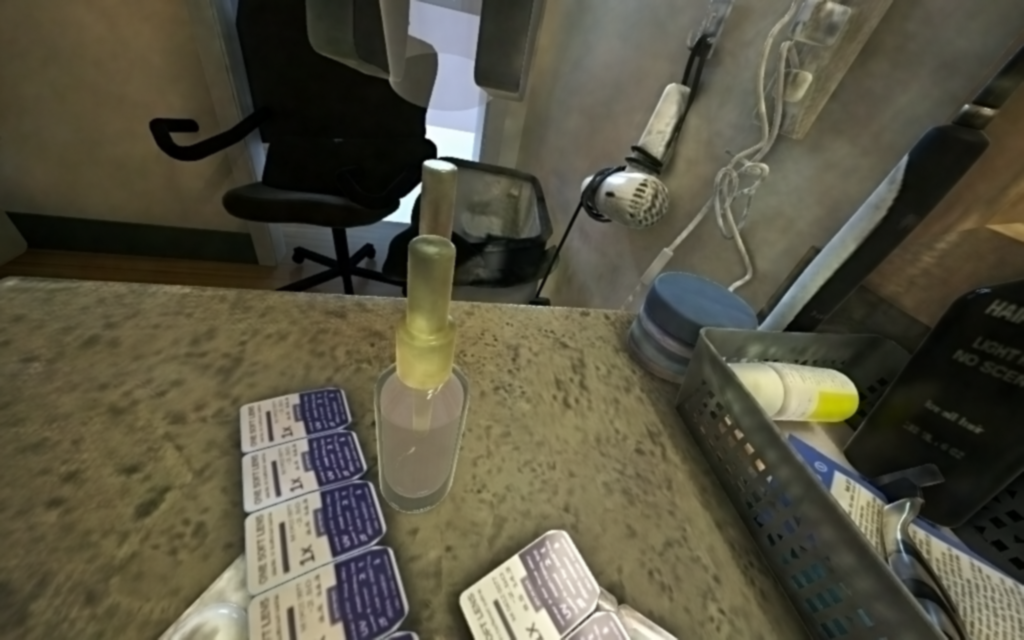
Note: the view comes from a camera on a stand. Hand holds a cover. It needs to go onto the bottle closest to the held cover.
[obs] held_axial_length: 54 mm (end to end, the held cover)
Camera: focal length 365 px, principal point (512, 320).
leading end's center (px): (444, 80)
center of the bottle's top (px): (432, 244)
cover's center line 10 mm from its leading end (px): (442, 20)
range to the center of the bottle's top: 9.8 cm
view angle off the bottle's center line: 61 deg
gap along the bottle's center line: 35.7 mm
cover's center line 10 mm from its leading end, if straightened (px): (448, 16)
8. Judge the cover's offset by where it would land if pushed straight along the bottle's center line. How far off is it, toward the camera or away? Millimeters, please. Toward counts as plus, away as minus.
-2.6 mm
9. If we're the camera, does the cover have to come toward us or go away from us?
toward us
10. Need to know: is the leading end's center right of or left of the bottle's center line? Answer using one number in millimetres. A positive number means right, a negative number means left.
0.3
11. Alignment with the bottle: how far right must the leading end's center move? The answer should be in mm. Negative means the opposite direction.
-0.3
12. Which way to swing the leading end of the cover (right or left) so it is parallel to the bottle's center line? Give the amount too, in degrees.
left, 5 deg
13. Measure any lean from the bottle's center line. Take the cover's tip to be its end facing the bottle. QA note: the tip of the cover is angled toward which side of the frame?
Right
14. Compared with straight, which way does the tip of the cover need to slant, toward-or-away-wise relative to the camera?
Toward the camera
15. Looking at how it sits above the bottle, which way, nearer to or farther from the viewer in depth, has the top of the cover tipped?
Toward the viewer
